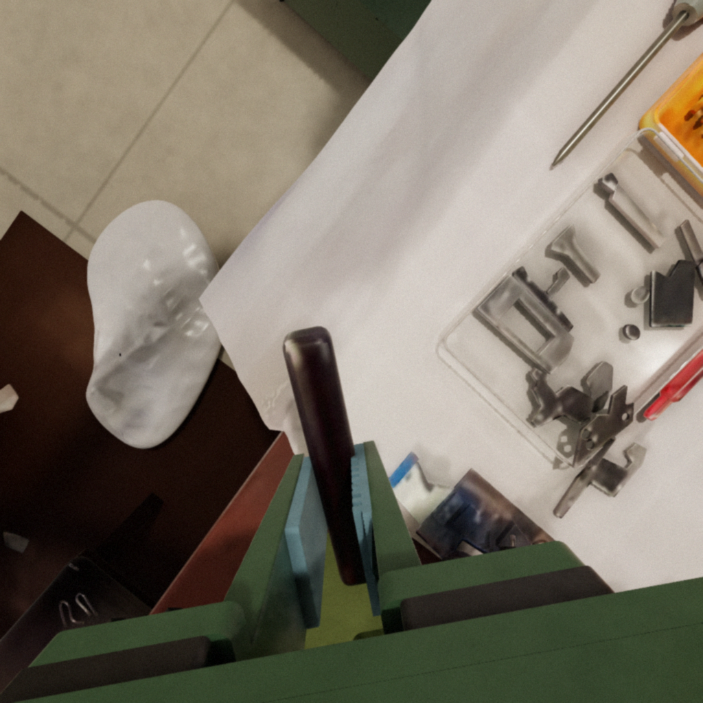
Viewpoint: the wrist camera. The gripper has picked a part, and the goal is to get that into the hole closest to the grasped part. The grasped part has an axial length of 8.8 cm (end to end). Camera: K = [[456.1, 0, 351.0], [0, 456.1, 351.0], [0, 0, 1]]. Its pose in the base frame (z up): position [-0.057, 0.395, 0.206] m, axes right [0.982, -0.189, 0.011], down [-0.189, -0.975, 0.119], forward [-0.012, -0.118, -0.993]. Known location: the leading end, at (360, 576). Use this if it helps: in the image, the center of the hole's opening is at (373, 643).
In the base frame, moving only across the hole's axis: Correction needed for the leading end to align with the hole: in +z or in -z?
+z
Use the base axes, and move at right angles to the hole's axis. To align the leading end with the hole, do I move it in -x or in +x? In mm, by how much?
1 mm +x
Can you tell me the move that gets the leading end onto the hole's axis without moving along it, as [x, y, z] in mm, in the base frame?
[0.8, 0.0, 8.8]
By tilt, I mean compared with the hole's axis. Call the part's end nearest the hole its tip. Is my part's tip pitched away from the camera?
Yes.
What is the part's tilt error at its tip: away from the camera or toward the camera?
The tip is off by 16° away from the camera.
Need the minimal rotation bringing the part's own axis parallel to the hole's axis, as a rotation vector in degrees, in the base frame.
[-16, 0, 0]
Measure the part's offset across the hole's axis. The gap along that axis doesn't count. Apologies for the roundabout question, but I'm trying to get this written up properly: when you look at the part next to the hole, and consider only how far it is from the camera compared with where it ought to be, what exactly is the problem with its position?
It's too far from the camera
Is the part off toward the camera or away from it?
away
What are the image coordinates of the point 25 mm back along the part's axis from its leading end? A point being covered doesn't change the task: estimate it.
(347, 518)
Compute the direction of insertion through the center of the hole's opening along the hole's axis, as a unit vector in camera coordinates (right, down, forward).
[0.19, 0.97, 0.12]
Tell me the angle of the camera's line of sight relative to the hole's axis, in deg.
51
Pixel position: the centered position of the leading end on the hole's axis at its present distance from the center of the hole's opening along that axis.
(363, 593)
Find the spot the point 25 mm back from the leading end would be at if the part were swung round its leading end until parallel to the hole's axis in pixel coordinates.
(346, 505)
